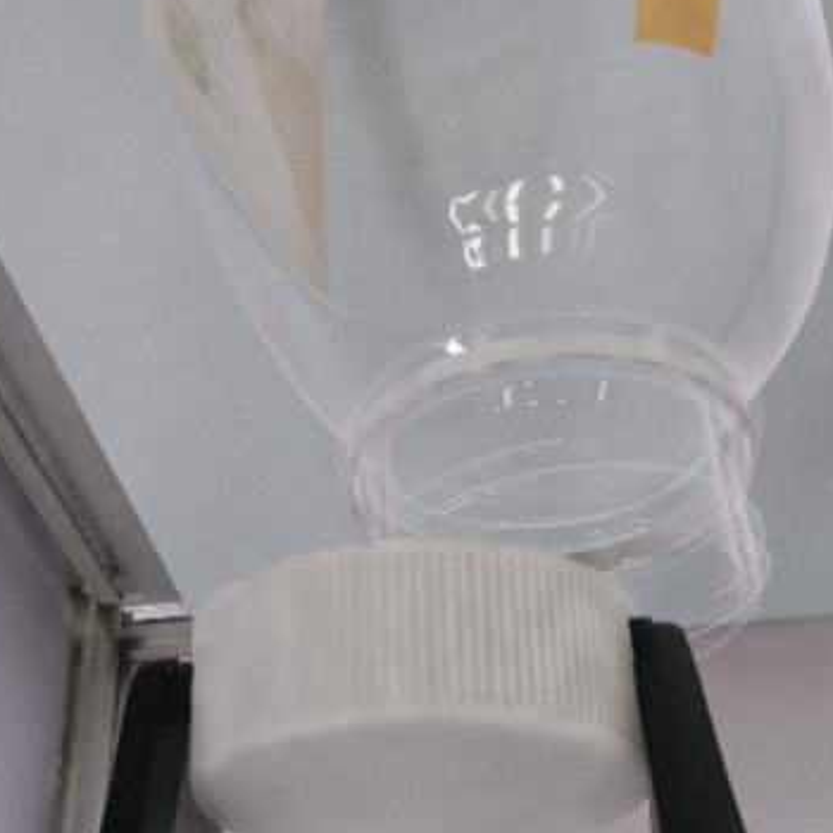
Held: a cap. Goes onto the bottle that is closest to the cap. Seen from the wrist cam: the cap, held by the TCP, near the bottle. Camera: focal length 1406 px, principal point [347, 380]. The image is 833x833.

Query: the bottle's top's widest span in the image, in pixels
386 px
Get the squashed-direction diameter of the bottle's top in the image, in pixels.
178 px
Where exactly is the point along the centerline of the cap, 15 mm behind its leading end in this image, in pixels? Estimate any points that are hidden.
[420, 792]
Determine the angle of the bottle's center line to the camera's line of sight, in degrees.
63°
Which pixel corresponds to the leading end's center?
[415, 638]
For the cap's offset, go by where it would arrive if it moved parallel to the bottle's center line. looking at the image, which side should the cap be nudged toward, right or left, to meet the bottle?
right
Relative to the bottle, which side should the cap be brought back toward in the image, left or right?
Right
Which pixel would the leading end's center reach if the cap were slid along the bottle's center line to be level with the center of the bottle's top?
[414, 617]
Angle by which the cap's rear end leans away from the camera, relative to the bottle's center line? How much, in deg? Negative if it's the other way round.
3
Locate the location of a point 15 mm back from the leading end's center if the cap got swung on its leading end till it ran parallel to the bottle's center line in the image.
[422, 789]
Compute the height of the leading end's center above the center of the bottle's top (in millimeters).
2.2 mm
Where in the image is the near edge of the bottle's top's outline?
[567, 511]
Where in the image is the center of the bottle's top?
[566, 612]
